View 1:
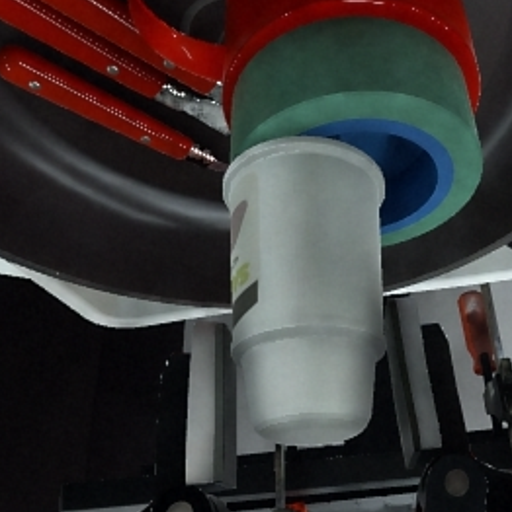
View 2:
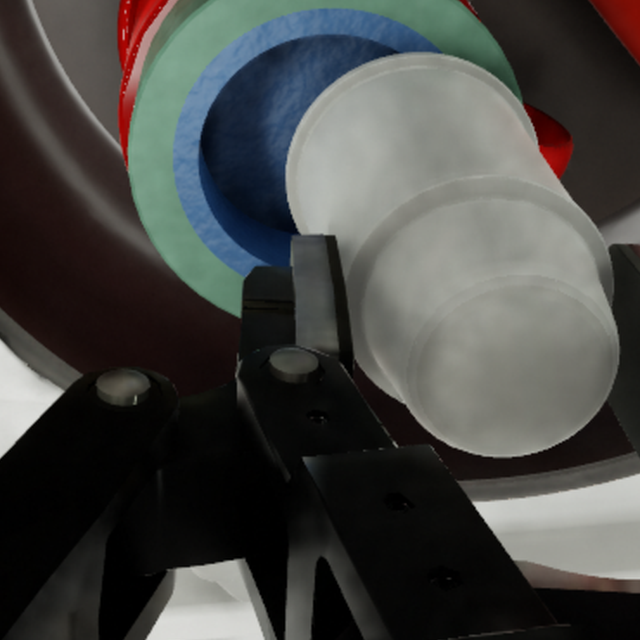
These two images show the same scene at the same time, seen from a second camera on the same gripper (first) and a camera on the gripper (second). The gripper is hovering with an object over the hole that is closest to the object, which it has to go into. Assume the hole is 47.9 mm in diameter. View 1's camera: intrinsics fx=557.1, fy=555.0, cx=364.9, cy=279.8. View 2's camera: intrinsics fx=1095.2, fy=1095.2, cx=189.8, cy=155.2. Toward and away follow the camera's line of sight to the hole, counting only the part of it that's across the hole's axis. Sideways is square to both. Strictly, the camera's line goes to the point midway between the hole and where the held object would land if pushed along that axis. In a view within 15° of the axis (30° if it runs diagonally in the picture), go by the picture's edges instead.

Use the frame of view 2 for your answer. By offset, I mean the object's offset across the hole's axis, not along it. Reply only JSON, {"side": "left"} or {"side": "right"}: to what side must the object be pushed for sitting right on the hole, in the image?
{"side": "left"}
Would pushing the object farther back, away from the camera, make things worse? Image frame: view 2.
Yes
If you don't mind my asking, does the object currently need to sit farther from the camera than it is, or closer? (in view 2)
closer
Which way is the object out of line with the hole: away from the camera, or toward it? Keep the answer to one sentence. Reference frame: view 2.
It is out of line away from the camera.
